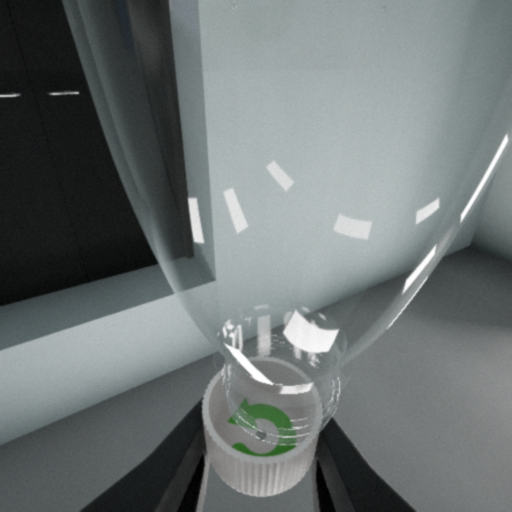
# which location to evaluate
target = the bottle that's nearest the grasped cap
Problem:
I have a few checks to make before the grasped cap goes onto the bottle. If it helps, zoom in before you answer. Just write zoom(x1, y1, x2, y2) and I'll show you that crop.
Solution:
zoom(130, 272, 370, 512)
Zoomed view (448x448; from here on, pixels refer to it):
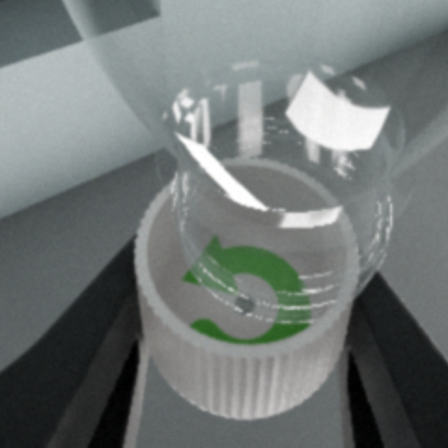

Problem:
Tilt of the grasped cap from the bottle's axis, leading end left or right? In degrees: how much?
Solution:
right, 1°

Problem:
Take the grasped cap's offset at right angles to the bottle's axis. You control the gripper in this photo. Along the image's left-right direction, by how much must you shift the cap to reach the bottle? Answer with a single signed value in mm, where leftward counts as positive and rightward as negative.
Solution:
-4.5 mm

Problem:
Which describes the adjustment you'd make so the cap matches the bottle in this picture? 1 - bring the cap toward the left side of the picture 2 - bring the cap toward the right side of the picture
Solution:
2

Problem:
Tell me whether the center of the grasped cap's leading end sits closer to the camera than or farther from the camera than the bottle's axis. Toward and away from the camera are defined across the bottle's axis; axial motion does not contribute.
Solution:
closer

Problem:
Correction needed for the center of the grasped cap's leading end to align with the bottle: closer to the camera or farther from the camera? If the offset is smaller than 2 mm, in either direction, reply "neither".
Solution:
neither

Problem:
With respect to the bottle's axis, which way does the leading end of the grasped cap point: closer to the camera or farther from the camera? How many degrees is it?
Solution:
closer, 1°
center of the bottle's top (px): (279, 230)
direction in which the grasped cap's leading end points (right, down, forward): [0.02, -0.85, -0.52]
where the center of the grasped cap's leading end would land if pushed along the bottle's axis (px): (247, 233)
